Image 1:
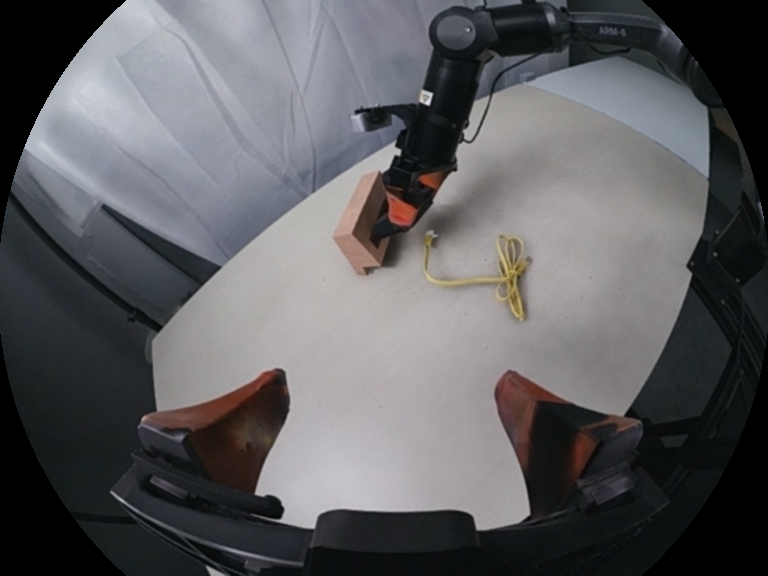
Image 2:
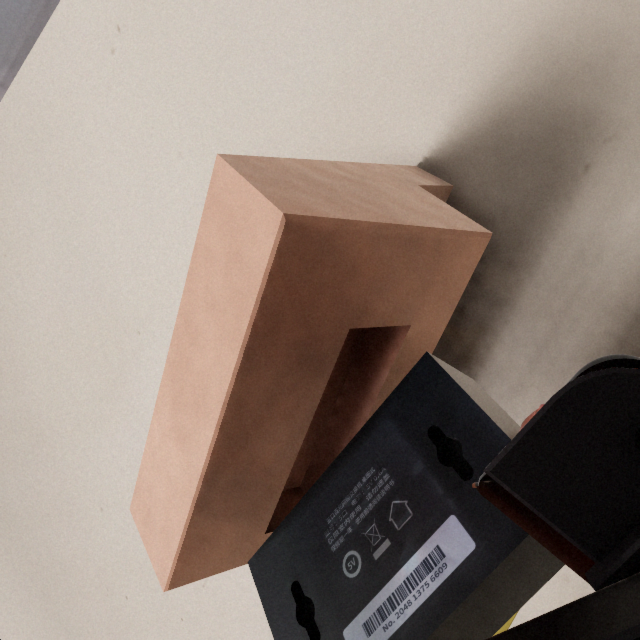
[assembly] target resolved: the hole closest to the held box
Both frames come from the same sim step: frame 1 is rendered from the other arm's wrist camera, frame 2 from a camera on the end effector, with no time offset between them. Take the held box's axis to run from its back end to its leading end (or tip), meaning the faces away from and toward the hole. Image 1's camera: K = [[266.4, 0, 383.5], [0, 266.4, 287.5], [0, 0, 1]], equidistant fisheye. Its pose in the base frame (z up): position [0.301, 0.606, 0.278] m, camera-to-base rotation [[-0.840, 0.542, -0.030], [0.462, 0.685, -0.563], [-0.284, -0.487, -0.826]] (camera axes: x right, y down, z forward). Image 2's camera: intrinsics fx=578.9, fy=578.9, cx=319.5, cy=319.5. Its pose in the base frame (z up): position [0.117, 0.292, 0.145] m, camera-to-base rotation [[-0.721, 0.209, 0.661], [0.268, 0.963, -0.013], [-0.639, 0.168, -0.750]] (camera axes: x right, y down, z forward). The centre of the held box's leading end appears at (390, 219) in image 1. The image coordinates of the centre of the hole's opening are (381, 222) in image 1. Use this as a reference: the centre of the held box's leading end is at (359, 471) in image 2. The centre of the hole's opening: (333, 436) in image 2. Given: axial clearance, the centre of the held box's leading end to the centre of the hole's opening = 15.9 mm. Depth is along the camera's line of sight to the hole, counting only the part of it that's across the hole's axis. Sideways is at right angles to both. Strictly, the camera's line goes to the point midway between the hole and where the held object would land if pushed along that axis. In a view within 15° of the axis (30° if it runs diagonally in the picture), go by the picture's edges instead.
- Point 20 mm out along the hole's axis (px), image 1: (393, 220)
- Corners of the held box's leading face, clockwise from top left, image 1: (372, 225), (398, 201), (405, 214), (381, 239)
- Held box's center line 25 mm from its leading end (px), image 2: (401, 540)
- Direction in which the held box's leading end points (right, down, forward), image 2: [-0.38, -0.51, 0.77]
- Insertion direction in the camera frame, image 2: [-0.53, -0.56, 0.64]
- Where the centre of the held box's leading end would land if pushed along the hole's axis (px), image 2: (329, 434)
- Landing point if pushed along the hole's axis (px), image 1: (381, 220)
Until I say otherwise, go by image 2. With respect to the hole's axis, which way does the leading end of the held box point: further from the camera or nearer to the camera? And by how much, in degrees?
10° further
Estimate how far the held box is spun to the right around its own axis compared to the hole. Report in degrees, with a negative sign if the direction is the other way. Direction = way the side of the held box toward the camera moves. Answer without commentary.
+22
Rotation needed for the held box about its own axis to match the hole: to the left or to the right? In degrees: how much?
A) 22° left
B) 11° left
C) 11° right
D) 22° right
A
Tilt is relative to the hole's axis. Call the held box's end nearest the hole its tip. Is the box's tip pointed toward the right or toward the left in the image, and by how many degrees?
Toward the right, 6°
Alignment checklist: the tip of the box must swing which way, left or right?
left
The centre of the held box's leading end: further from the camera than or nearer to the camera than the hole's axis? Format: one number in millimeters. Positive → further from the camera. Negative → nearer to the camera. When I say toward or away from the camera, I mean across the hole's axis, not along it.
-2.1
